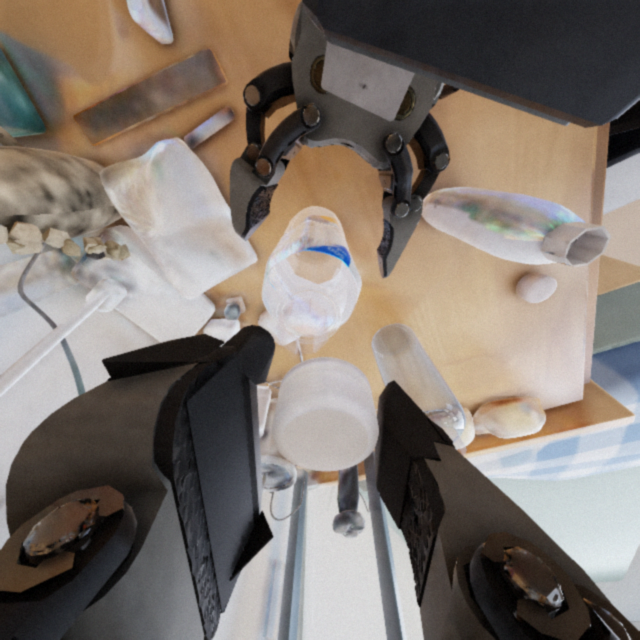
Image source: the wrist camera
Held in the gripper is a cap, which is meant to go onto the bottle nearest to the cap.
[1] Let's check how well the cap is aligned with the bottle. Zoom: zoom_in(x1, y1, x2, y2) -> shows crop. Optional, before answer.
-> zoom_in(230, 270, 450, 490)
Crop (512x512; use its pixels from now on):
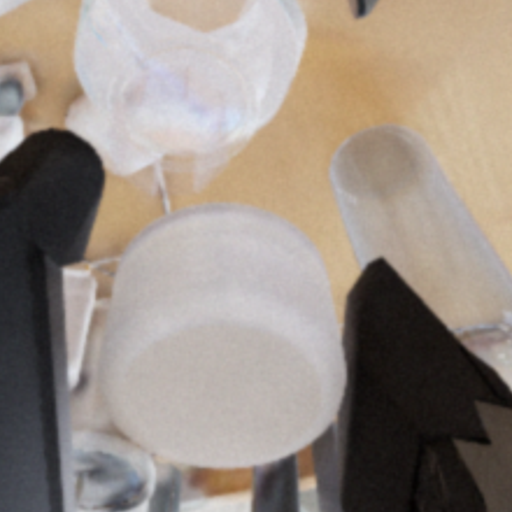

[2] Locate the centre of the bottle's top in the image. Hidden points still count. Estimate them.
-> (168, 149)

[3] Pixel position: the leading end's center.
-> (221, 288)

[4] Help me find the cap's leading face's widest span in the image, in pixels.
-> 212

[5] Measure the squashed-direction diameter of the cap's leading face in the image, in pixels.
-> 161

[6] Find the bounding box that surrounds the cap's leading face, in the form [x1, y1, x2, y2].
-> [116, 200, 327, 362]

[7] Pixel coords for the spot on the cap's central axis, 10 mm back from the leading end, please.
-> (221, 345)

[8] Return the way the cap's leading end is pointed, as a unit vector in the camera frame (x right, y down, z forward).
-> [0.02, -0.44, 0.90]

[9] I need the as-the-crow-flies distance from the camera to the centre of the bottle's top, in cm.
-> 10.9 cm

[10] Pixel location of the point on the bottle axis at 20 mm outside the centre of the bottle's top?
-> (160, 219)

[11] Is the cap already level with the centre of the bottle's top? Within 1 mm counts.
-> No

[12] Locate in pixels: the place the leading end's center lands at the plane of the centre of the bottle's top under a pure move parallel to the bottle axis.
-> (218, 149)

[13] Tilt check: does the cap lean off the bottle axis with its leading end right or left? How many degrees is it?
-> 1.1° right

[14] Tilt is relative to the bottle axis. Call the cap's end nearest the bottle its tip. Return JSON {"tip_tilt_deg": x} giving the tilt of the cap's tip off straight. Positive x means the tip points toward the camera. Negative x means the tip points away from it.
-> {"tip_tilt_deg": -5.1}

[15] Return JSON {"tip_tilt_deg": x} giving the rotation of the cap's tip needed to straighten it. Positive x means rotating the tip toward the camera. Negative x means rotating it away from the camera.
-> {"tip_tilt_deg": 5.1}

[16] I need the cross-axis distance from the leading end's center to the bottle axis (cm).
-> 0.97
